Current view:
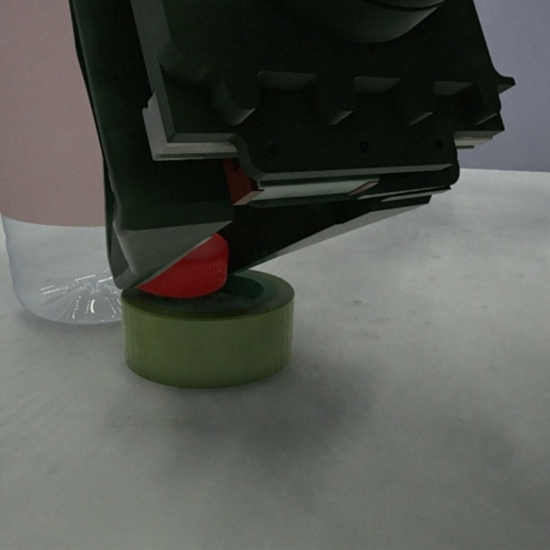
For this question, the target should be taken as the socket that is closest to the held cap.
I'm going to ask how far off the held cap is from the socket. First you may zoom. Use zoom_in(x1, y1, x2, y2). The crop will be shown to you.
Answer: zoom_in(0, 110, 330, 440)
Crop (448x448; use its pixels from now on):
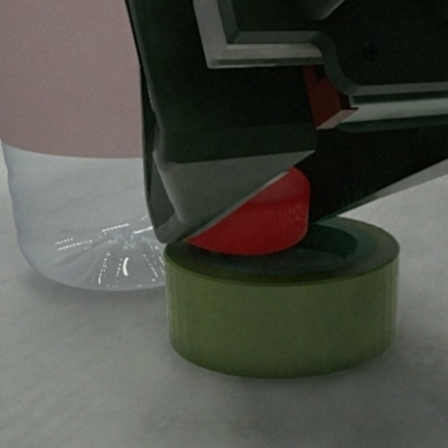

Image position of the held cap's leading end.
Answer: (239, 222)

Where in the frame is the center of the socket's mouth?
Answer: (283, 243)

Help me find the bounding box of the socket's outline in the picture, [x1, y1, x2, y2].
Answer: [207, 222, 358, 267]

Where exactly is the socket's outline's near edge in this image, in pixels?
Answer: (286, 267)

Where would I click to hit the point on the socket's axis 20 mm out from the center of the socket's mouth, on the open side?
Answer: (282, 157)

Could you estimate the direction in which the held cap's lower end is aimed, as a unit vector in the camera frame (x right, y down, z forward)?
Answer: [-0.13, 0.89, 0.43]

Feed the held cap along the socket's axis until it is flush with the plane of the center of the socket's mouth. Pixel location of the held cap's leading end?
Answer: (239, 239)

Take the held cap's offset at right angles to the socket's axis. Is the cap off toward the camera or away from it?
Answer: away

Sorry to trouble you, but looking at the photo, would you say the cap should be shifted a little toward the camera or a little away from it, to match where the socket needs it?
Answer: toward

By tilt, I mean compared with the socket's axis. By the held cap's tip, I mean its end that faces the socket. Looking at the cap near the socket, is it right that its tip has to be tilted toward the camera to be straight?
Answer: Yes

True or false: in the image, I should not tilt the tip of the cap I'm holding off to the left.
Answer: True

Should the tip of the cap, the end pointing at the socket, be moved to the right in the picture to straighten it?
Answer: Yes

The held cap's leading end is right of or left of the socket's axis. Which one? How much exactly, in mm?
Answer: Left, 10.0 mm

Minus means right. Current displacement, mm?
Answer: 10.0 mm

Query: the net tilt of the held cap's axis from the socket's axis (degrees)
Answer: 11.6°
